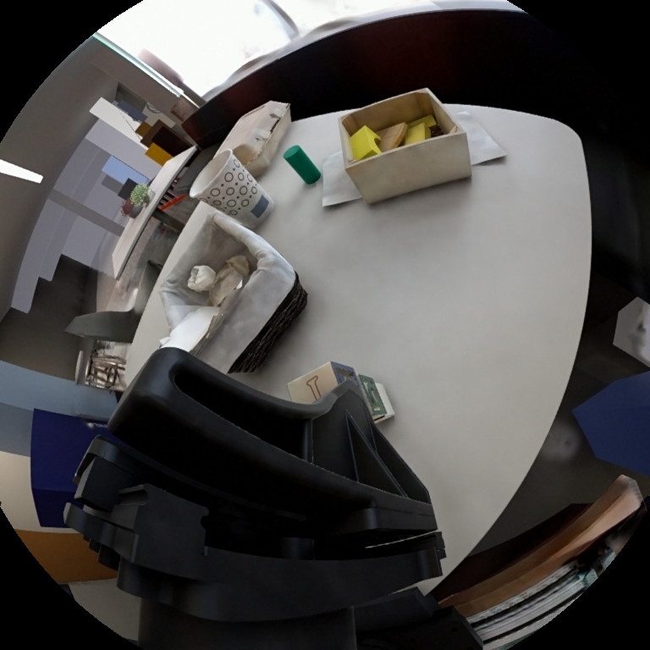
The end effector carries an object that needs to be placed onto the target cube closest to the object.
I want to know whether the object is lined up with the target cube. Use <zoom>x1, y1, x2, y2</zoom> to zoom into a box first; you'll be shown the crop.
<zoom>300, 350, 410, 460</zoom>
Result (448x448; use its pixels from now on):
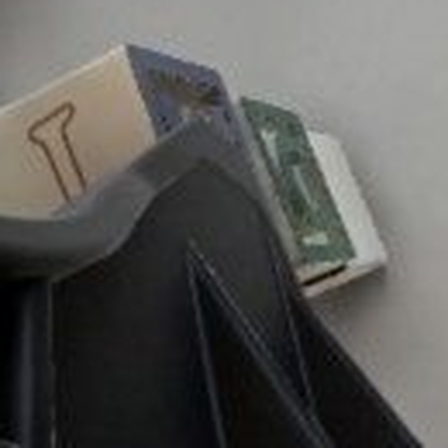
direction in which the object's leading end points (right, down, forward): [0.52, 0.26, 0.81]
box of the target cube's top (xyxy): [85, 93, 307, 331]
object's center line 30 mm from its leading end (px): [59, 195]
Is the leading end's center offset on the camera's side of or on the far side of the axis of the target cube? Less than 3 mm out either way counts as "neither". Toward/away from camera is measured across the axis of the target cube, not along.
neither
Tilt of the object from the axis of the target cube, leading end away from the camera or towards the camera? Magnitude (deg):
towards, 2°
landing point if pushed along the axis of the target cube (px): [196, 201]
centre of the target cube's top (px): [190, 214]
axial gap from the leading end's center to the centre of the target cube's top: 10.4 mm
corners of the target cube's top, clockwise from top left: [85, 168], [239, 93], [307, 264], [142, 331]
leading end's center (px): [168, 199]
